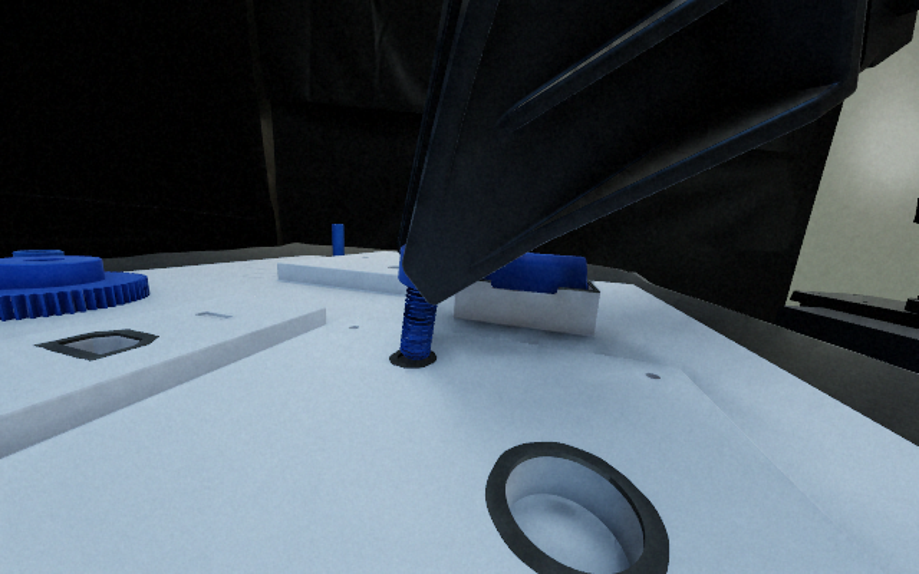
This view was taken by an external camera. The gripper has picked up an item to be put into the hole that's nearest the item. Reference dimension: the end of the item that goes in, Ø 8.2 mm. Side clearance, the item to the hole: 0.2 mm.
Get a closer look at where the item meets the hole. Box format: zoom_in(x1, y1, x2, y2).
zoom_in(310, 270, 460, 420)
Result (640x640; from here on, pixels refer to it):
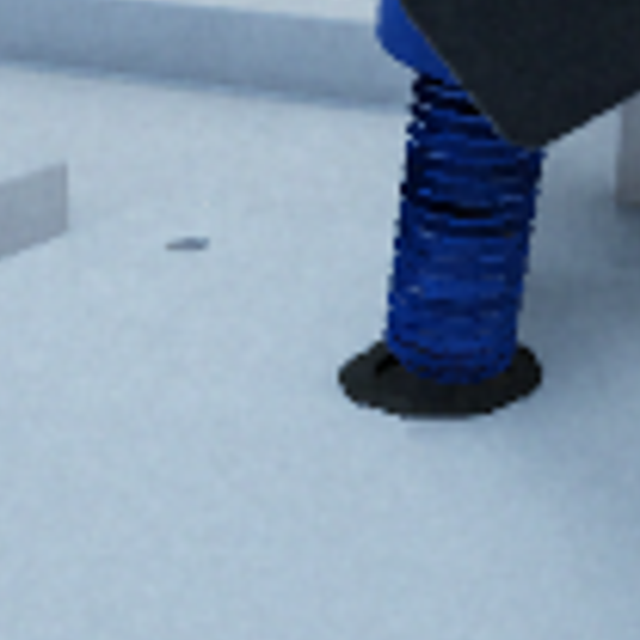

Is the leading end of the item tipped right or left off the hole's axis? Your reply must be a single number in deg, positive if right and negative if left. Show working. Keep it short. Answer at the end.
Leading end at (448, 346)
10 mm back along its center line: (467, 206)
If it were straight, that would be at (452, 195)
The difference has a component of 15.0 px right
At about 16.56 px/mm, that's 15.0 / 16.56 = 0.9 mm
Its top leans asin(0.9 / 10) = 5° that way, so its leading end points left
Final answer: -5

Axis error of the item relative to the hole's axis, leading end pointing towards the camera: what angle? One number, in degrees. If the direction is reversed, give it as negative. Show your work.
If it were straight, the item would be seen about 66° from end-on
It's seen about 57° from end-on
Its top leans 66 - 57 = 9° closer to the camera, so its leading end points farther from the camera
Final answer: -9

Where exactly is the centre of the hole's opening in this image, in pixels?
(443, 371)

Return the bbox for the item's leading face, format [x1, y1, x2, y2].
[382, 311, 514, 385]

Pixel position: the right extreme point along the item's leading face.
(514, 350)

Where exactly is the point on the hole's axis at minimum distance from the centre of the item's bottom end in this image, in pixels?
(443, 347)

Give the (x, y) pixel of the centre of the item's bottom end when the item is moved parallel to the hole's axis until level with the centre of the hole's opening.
(448, 371)
